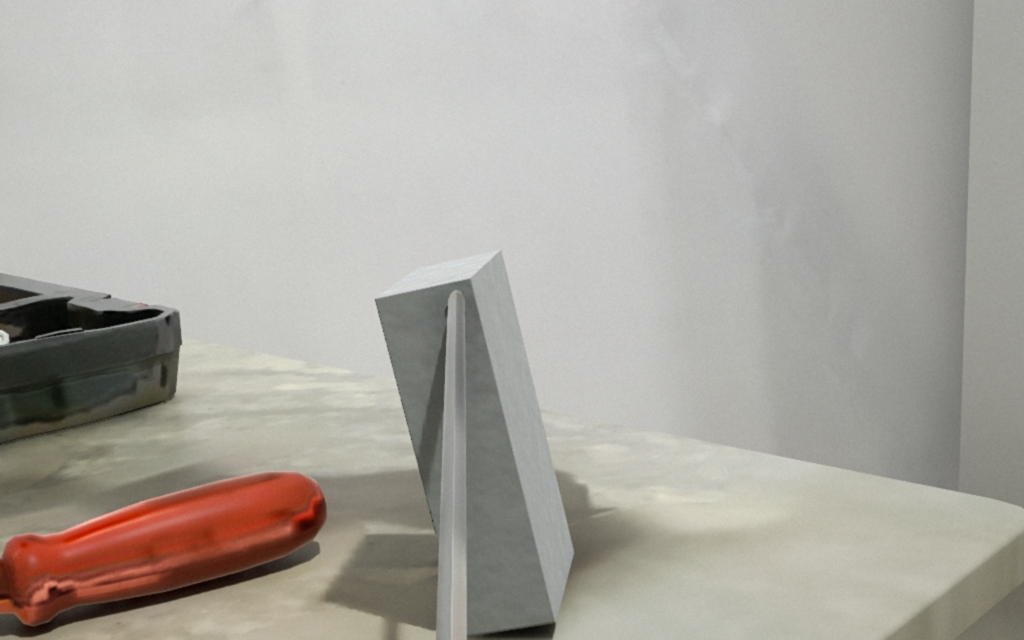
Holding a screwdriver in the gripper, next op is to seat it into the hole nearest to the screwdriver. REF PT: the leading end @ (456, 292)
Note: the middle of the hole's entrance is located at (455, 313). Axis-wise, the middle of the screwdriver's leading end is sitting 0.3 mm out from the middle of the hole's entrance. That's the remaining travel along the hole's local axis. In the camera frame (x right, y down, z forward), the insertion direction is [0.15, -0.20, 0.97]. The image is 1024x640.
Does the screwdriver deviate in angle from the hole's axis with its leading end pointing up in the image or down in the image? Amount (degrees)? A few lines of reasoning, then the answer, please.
Leading end at (456, 292)
50 mm back along its center line: (455, 368)
If it were straight, that would be at (409, 336)
The difference has a component of 32.4 px down in the image
At about 4.74 px/mm, that's 32.4 / 4.74 = 6.8 mm
Its tail end leans asin(6.8 / 50) = 8° that way, so its leading end points up in the image
Answer: up, 8°

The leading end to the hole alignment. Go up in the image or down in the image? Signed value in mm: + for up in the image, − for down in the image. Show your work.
Leading end at (456, 292), hole at (455, 313)
Gap along the axis ≈ 0.3 mm
Pushed straight in, it lands at (456, 292)
Its miss has a component of 21.4 px up in the image
Scale that way ≈ 4.01 px/mm
Offset = 21.4 / 4.01 = 5.3 mm
Answer: -5.3

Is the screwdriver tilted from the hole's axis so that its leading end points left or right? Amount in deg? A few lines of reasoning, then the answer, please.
Leading end at (456, 292)
50 mm back along its center line: (455, 368)
If it were straight, that would be at (409, 336)
The difference has a component of 43.6 px right
At about 4.77 px/mm, that's 43.6 / 4.77 = 9.1 mm
Its tail end leans asin(9.1 / 50) = 10° that way, so its leading end points left
Answer: left, 10°
